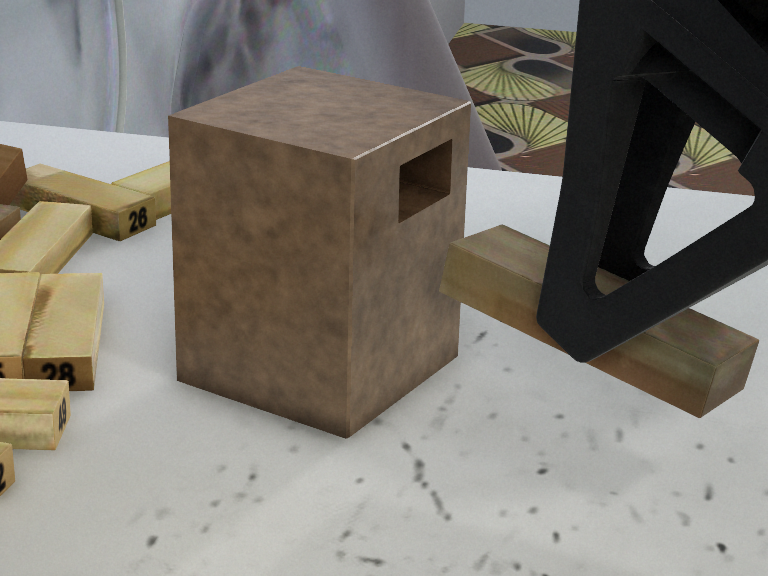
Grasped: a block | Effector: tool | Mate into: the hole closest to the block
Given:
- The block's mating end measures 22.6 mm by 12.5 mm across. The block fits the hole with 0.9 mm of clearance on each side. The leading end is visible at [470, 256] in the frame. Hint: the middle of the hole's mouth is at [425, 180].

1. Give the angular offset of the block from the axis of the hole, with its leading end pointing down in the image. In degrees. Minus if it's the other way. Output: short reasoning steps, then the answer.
Leading end at [470, 256]
50 mm back along its center line: [660, 344]
If it were straight, that would be at [674, 310]
The difference has a component of 37.0 px down in the image
At about 4.67 px/mm, that's 37.0 / 4.67 = 7.9 mm
Its rear end leans asin(7.9 / 50) = 9° that way, so its leading end points up in the image
=> -9
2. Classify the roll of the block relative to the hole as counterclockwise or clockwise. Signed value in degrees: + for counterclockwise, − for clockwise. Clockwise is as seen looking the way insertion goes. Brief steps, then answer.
Across its leading end, its midline runs from [464, 281] to [476, 232]
Matched to the hole, that would run from [466, 280] to [474, 232]
So it's rolled about 5° clockwise
=> -5
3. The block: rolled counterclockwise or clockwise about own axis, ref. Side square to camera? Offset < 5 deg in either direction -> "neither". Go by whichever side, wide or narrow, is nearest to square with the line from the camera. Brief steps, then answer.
Across its leading end, its midline runs from [464, 281] to [476, 232]
Square to the camera, that would run from [459, 281] to [481, 232]
So it's rolled about 25° counterclockwise
=> counterclockwise
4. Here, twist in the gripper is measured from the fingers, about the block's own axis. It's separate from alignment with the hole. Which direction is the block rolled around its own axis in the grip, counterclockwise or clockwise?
counterclockwise
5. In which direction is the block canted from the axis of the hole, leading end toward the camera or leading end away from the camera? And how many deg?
away, 2 deg
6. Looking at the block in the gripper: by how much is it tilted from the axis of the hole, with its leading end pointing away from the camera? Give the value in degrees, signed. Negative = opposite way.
+2
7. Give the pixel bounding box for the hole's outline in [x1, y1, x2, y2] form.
[397, 138, 452, 224]
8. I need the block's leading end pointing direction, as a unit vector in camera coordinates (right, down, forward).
[-0.78, -0.39, 0.49]
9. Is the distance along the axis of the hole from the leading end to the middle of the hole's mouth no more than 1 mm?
no
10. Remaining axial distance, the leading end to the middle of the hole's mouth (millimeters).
16.5 mm
